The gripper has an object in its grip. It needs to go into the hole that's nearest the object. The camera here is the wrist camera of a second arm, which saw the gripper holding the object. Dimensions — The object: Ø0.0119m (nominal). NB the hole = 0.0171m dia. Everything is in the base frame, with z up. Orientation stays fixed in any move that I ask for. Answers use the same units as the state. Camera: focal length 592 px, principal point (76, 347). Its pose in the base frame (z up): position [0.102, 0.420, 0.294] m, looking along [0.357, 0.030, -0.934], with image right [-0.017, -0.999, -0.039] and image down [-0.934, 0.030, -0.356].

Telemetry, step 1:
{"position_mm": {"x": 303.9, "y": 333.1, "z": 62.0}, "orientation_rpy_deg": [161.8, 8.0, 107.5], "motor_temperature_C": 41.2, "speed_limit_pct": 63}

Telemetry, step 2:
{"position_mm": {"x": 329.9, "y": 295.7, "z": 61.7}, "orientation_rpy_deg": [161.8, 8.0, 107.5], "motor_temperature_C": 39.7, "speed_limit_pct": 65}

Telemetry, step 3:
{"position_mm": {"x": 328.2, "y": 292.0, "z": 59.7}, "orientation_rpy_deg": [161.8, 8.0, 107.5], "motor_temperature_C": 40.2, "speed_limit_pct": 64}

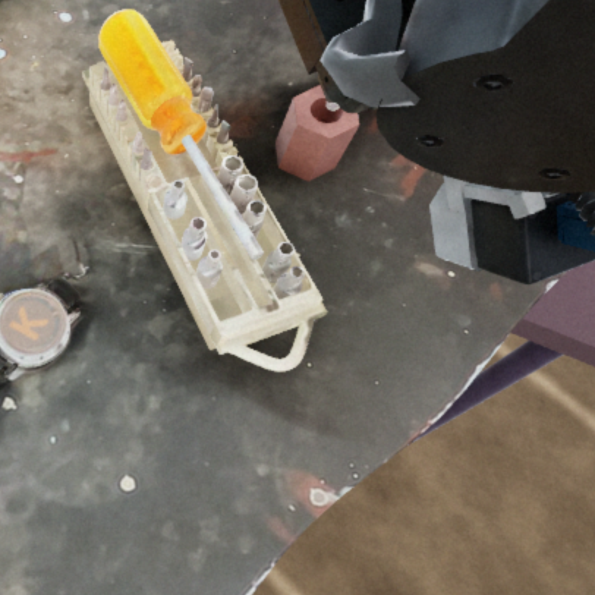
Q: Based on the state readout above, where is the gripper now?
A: {"x": 328.2, "y": 292.0, "z": 59.7}

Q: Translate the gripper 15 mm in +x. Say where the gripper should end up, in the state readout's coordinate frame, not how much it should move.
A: {"x": 343.2, "y": 292.0, "z": 59.7}
